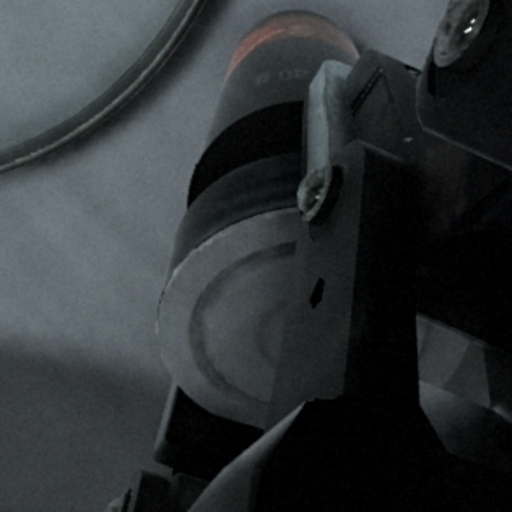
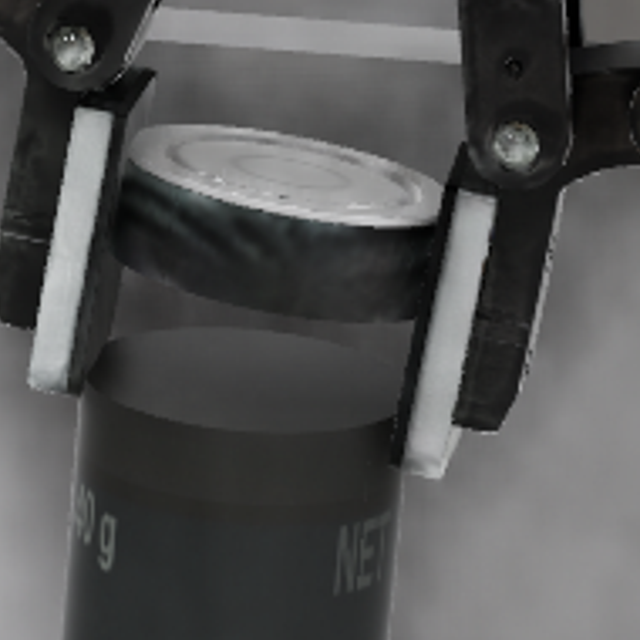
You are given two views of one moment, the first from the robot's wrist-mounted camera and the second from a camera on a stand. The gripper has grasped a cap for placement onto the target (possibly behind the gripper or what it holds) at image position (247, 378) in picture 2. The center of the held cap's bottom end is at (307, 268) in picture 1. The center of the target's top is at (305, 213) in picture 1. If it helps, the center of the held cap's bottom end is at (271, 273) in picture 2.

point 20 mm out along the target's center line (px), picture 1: (311, 286)
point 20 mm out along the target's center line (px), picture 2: (260, 220)
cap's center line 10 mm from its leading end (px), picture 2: (286, 194)
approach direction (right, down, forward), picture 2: [-0.09, 0.96, 0.26]
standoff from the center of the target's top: 13.3 mm
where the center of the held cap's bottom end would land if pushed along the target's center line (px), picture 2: (262, 379)
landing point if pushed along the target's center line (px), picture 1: (303, 222)
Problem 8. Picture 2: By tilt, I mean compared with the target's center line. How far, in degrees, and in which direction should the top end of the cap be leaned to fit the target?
5.9° to the left
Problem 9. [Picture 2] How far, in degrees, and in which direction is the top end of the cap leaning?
5.9° to the right
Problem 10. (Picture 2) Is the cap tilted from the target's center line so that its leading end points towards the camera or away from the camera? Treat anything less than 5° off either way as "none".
none
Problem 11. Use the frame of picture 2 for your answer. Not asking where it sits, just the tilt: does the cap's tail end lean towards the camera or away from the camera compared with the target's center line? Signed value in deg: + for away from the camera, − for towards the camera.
3.9
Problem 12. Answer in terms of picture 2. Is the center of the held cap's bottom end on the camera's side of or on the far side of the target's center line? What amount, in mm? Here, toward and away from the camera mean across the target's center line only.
0.4 mm to the far side
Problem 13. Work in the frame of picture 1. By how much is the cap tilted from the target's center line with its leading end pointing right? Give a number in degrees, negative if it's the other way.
-1.2
